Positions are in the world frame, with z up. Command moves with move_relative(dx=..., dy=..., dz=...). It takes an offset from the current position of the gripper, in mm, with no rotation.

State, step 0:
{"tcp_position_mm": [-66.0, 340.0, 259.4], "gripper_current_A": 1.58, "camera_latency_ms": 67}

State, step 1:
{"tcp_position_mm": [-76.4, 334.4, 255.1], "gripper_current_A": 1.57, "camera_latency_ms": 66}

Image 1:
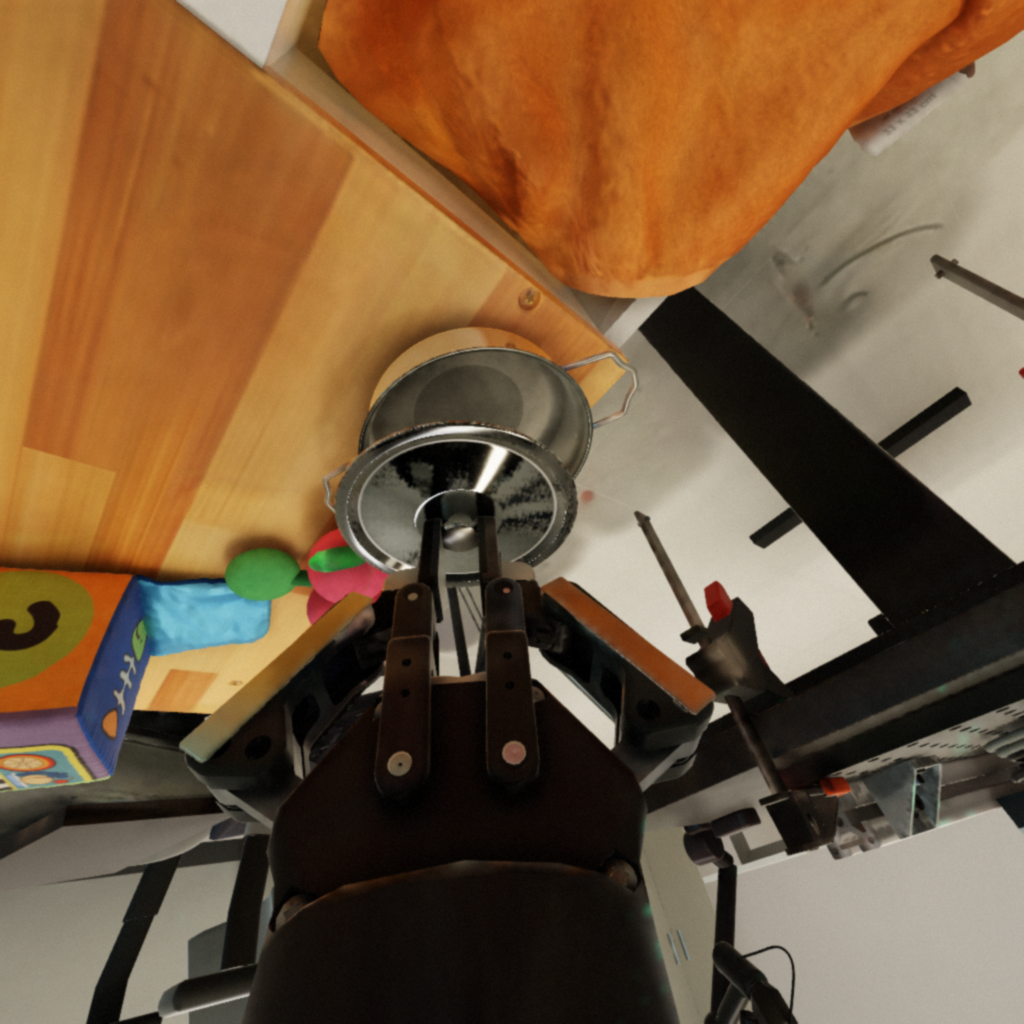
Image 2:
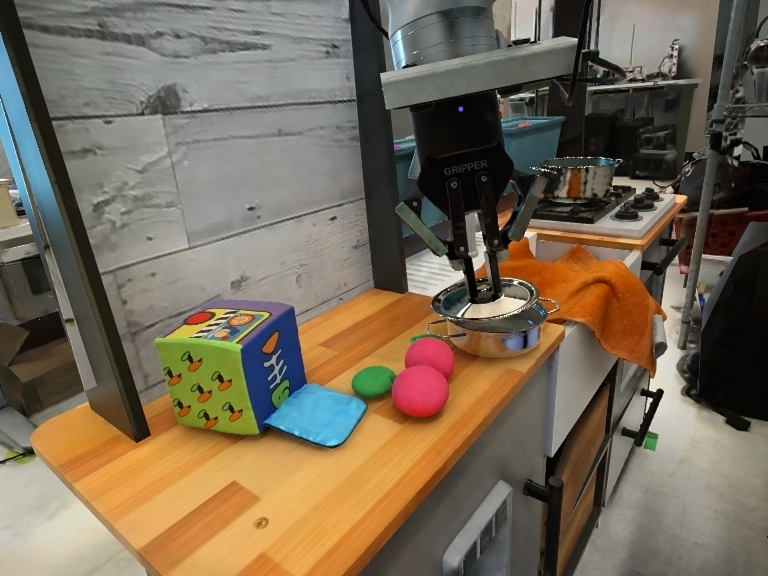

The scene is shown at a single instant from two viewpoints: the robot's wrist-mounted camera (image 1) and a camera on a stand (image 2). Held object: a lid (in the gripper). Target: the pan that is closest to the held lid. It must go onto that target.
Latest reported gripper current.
1.57 A

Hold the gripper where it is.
move_relative(dx=0.0, dy=0.0, dz=0.0)
